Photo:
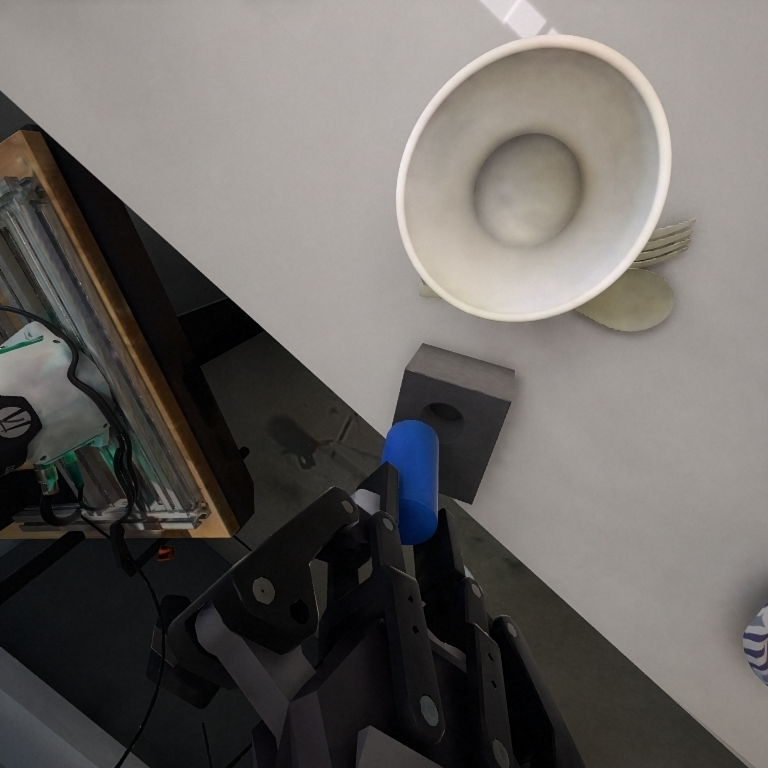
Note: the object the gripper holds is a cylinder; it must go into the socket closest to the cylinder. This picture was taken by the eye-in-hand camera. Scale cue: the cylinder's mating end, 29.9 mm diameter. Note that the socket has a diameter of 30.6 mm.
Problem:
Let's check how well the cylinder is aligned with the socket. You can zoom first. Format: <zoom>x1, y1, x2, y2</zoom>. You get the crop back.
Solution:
<zoom>320, 360, 540, 580</zoom>
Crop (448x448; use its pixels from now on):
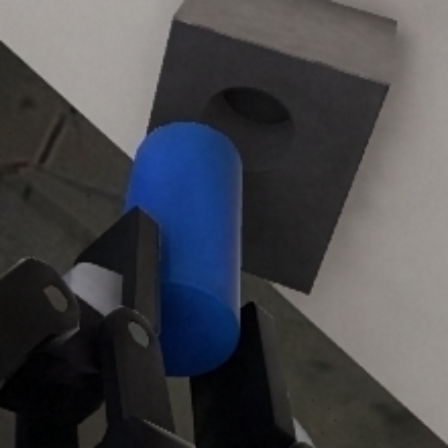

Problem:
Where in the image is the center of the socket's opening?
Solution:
x=246, y=130

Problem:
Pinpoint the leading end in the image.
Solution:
x=187, y=166

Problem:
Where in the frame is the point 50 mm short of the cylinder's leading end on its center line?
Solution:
x=175, y=299

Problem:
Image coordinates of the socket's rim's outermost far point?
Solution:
x=230, y=166

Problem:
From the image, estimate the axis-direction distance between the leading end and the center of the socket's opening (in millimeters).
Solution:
34.8 mm

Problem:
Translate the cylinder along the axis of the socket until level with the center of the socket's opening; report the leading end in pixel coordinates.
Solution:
x=215, y=107

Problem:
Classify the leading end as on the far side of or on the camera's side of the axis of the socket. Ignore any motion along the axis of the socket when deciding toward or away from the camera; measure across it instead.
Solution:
camera's side

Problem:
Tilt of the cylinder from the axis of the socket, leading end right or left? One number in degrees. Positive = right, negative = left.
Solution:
-12

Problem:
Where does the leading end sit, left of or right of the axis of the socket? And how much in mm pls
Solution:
left, 11.6 mm

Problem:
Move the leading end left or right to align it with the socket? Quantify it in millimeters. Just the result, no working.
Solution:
right, 11.6 mm

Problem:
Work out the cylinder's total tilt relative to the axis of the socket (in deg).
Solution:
12°
